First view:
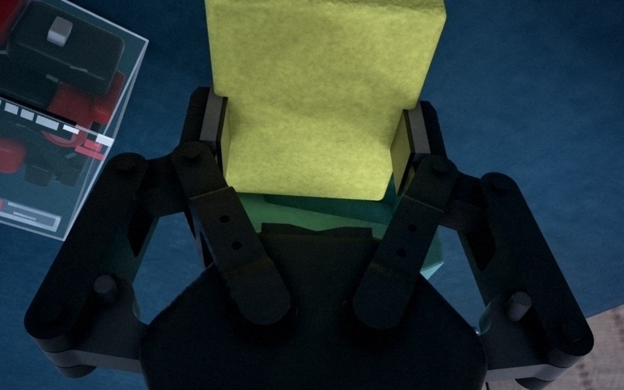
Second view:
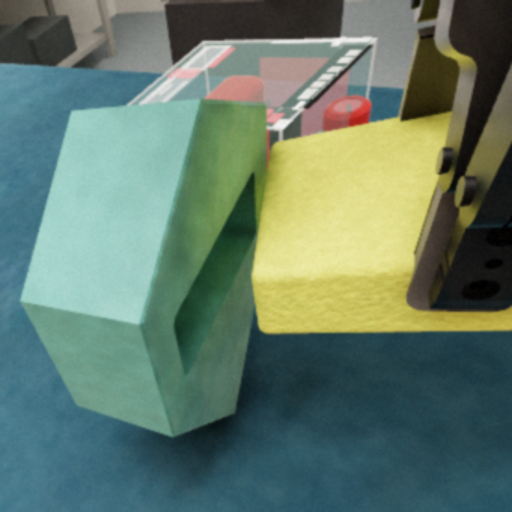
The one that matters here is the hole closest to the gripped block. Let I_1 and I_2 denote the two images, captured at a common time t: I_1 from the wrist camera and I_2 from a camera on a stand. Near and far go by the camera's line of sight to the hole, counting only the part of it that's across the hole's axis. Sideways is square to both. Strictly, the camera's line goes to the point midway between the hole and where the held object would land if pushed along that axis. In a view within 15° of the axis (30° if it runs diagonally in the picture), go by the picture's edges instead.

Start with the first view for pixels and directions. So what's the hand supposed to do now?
Swing the gripped block's tail end 10 deg to the right and 8 deg away from the viewer, pivoting on its leading end. Shift the gripped block 17.8 mm to the right and 7.2 mm away from the viewer. Then slide it straight in.
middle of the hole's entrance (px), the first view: [339, 191]
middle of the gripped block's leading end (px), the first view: [305, 174]
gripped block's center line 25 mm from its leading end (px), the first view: [309, 138]
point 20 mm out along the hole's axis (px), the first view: [353, 164]
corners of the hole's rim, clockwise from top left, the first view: [266, 154], [406, 182], [412, 229], [262, 202]
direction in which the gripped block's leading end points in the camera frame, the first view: [-0.08, 0.56, 0.82]
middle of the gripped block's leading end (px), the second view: [264, 233]
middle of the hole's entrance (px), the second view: [220, 271]
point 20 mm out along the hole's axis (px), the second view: [285, 278]
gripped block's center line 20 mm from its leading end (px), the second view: [333, 225]
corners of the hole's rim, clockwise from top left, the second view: [254, 168], [256, 234], [185, 379], [172, 321]
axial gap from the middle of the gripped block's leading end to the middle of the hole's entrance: 8.2 mm
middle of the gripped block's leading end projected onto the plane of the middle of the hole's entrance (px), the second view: [239, 231]
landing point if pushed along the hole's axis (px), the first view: [300, 185]

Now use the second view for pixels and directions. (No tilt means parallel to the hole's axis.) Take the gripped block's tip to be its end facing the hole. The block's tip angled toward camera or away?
toward

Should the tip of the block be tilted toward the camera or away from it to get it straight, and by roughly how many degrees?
Away from the camera, 6°
